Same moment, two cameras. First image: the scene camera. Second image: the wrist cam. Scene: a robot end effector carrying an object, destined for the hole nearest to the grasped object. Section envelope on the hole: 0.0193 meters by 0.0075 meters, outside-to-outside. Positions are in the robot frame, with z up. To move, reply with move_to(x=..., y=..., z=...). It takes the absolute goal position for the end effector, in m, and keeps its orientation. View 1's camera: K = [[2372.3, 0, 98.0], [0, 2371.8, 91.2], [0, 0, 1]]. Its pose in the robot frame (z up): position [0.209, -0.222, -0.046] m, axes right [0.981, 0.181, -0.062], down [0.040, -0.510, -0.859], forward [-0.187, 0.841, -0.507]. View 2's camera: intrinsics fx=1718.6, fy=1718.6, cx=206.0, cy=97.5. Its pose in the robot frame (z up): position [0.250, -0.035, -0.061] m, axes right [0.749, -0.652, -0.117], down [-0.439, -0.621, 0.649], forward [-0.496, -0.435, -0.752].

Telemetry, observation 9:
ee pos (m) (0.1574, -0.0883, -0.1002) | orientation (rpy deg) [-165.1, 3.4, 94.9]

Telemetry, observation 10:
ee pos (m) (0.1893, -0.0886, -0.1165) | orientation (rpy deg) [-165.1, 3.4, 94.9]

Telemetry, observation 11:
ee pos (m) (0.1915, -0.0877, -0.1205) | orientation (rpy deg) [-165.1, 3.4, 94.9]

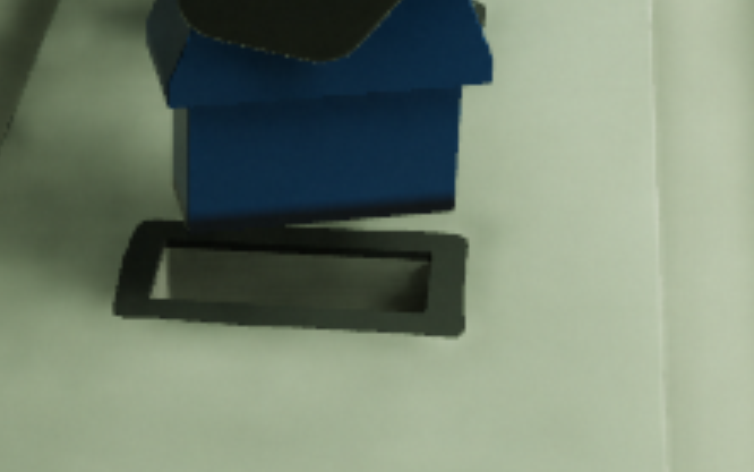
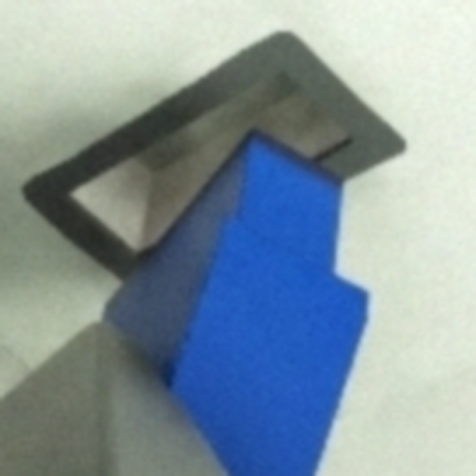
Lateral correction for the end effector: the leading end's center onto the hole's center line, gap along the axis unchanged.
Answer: move_to(x=0.1898, y=-0.0869, z=-0.1205)
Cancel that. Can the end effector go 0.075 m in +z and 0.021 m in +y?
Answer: move_to(x=0.1915, y=-0.0667, z=-0.0455)
